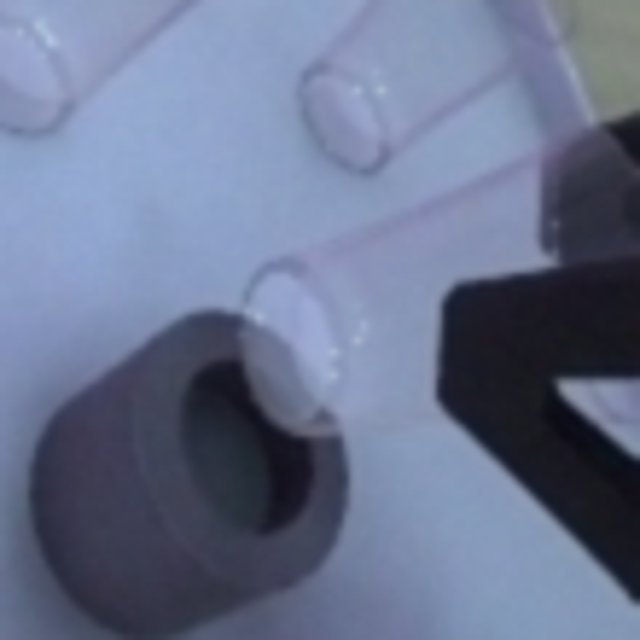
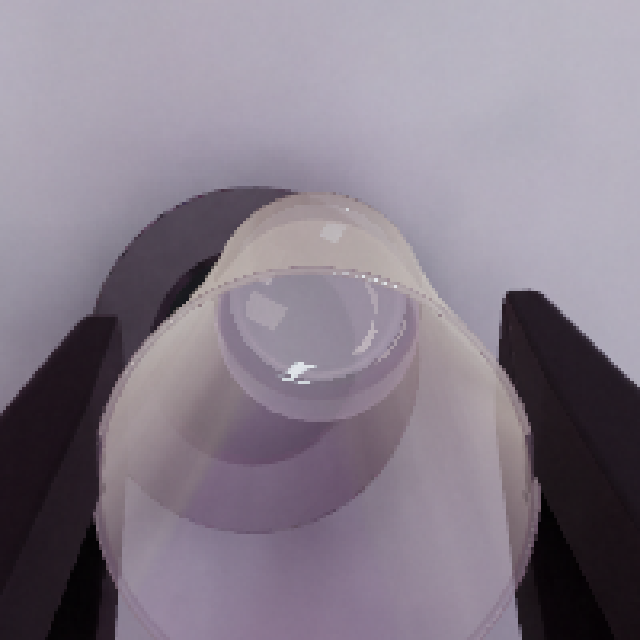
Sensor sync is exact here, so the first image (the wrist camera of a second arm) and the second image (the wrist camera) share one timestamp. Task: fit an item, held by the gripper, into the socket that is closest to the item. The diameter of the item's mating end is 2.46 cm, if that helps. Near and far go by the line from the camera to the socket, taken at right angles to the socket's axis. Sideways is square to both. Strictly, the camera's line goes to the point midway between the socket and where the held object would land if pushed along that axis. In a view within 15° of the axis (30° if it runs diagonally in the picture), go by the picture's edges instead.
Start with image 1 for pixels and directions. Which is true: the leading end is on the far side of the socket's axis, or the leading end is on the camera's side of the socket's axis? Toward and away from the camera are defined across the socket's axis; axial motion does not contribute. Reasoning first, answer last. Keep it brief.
Leading end at (288, 348), socket at (248, 445)
Gap along the axis ≈ 9.2 mm
Pushed straight in, it lands at (250, 374)
Its miss has a component of 33.9 px away from the camera
Scale that way ≈ 4.85 px/mm
Offset = 33.9 / 4.85 = 7.0 mm
Answer: far side

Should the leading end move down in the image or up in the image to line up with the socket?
down

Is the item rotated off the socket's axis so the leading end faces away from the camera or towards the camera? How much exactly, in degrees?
towards, 3 degrees

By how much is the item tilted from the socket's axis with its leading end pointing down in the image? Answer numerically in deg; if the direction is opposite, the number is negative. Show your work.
Leading end at (288, 348)
20 mm back along its center line: (398, 324)
If it were straight, that would be at (378, 285)
The difference has a component of 43.8 px down in the image
At about 7.83 px/mm, that's 43.8 / 7.83 = 5.6 mm
Its back end leans asin(5.6 / 20) = 16° that way, so its leading end points up in the image
Answer: -16

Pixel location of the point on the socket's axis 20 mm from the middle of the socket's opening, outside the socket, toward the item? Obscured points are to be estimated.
(337, 390)

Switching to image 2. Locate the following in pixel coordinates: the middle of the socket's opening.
(252, 354)

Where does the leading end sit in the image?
(317, 292)

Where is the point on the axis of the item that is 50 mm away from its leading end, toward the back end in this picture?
(311, 464)

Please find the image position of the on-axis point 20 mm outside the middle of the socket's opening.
(240, 358)

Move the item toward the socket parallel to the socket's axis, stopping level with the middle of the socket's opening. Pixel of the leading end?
(319, 293)
